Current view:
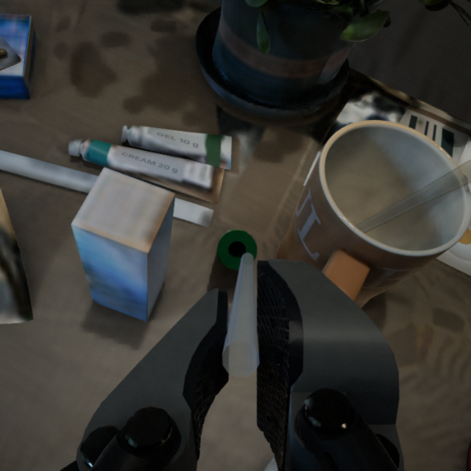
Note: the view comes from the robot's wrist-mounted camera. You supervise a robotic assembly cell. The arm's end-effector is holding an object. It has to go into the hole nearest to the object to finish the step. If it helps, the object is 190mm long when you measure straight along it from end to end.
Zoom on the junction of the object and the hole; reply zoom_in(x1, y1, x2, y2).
zoom_in(200, 210, 300, 310)
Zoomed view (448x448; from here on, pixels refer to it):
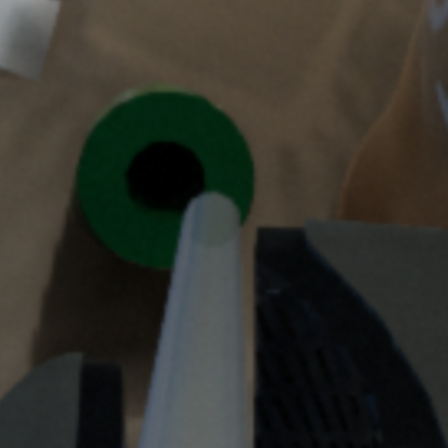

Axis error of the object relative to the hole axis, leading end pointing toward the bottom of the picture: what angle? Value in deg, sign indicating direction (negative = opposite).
-1

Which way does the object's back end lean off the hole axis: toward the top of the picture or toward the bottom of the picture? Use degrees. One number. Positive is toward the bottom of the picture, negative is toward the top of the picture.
+1

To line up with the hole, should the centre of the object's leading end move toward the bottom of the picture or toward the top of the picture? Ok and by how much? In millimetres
4.2 mm up

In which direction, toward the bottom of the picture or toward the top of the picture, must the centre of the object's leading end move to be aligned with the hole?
Up

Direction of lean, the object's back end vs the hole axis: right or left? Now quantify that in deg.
3° left

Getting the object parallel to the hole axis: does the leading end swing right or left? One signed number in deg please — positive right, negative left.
-3

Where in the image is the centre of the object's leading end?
(212, 220)

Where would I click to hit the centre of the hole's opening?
(165, 180)

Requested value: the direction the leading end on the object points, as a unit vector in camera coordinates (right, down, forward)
[0.03, -0.06, 1.00]

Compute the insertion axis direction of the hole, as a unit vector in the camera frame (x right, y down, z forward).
[-0.02, -0.04, 1.00]

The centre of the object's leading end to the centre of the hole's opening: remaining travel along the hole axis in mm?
Hard to tell from nearly end-on: about 0 to 28 mm. A look from the side would settle it.

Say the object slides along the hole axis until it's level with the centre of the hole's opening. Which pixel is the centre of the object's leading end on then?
(206, 208)
